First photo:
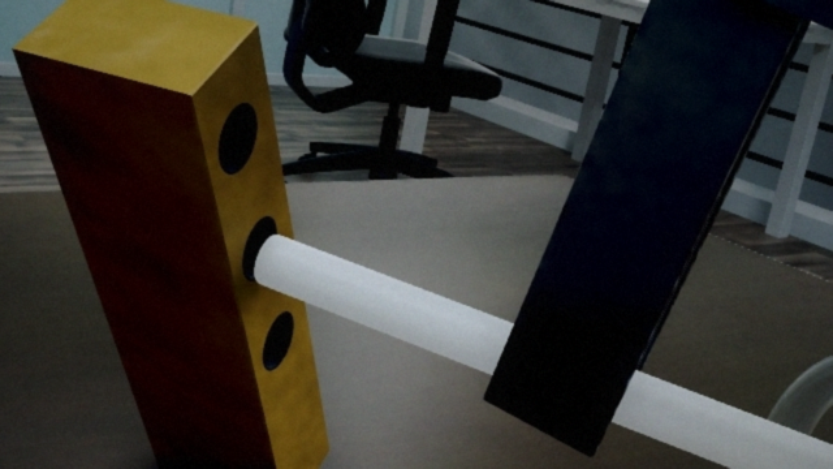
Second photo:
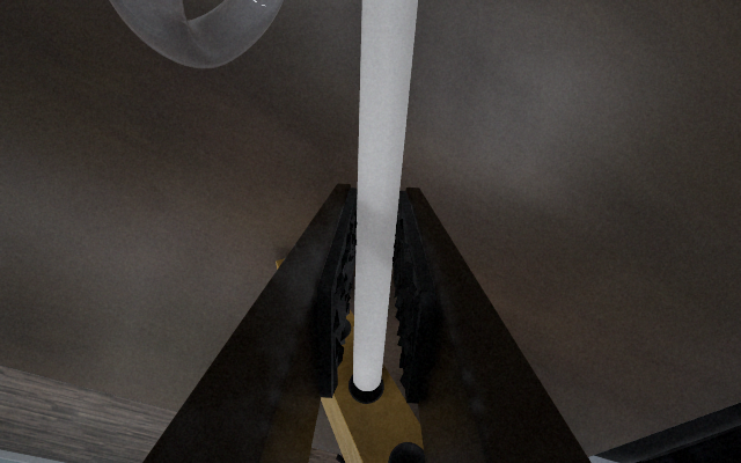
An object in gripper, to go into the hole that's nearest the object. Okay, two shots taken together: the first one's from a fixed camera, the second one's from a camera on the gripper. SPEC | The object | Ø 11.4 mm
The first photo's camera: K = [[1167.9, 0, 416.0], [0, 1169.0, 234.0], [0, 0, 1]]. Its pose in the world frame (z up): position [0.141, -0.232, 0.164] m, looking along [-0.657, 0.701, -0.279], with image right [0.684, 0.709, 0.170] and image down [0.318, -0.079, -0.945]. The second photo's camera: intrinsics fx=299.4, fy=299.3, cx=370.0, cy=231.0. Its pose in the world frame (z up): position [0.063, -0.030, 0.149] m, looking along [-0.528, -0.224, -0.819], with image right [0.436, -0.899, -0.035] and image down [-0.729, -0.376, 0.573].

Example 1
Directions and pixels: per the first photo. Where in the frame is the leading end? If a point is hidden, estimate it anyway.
(266, 258)
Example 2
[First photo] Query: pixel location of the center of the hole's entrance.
(260, 248)
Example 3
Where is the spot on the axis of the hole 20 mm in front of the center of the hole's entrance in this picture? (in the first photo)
(342, 273)
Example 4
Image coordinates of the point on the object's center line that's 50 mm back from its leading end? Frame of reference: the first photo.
(477, 339)
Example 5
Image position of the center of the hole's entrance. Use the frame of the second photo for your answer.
(366, 385)
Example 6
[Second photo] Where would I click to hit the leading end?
(366, 378)
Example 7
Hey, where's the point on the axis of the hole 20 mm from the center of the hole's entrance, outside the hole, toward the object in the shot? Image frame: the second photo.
(368, 356)
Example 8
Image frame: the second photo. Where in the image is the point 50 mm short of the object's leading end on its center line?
(372, 284)
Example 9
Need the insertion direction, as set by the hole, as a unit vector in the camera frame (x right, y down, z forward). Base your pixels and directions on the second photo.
[-0.04, 0.82, 0.57]
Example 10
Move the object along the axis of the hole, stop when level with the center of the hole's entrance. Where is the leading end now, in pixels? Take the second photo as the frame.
(366, 381)
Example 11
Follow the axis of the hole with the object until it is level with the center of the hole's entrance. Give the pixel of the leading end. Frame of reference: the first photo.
(258, 255)
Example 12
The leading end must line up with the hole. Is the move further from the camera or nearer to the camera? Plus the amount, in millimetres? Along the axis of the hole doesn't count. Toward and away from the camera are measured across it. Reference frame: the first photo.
nearer, 0.4 mm
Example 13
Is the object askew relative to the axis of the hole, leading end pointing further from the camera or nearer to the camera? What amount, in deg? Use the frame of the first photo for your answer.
nearer, 1 deg
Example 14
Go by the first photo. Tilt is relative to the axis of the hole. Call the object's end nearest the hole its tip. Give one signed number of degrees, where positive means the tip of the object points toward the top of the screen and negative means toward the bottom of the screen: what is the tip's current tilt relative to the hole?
4
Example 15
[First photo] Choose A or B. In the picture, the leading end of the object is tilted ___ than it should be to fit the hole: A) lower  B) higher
B
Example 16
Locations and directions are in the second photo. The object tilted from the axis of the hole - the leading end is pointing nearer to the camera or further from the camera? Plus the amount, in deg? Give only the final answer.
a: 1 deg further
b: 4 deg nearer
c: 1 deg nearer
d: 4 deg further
b
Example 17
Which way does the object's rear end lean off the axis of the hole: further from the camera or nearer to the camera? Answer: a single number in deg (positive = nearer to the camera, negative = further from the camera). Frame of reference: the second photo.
-4
